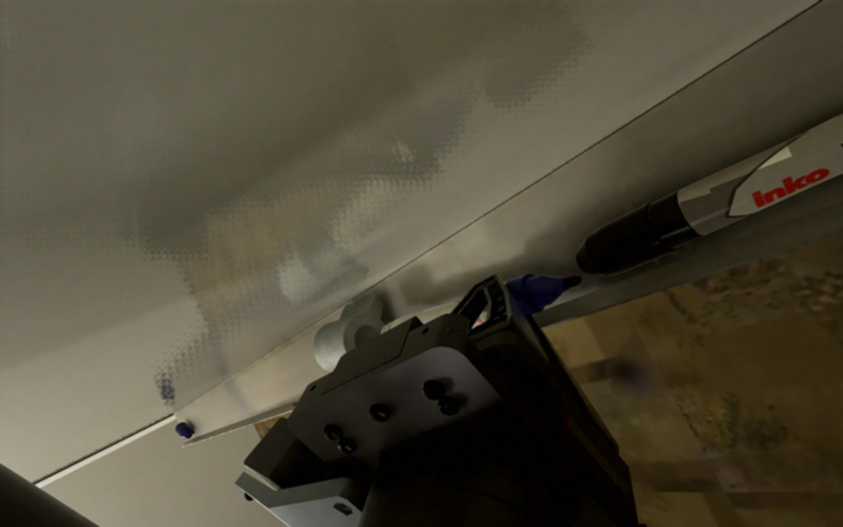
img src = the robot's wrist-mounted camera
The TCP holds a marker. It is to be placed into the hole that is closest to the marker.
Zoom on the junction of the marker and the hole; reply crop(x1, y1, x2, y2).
crop(340, 300, 440, 400)
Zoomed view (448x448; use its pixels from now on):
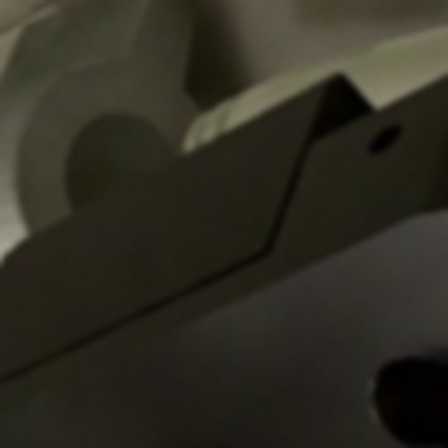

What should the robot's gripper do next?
Swing the marker's rear end 3° toward the bottom of the picture and 2° to the near side, pivoting on its leading end. Shift the marker 4.9 mm to the near side. Then push it straight in.
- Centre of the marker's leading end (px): (222, 159)
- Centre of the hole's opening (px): (123, 180)
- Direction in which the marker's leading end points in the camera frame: [-0.65, 0.29, 0.70]
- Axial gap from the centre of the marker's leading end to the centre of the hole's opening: 16.4 mm
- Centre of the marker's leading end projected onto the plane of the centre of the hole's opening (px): (153, 174)
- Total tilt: 3°
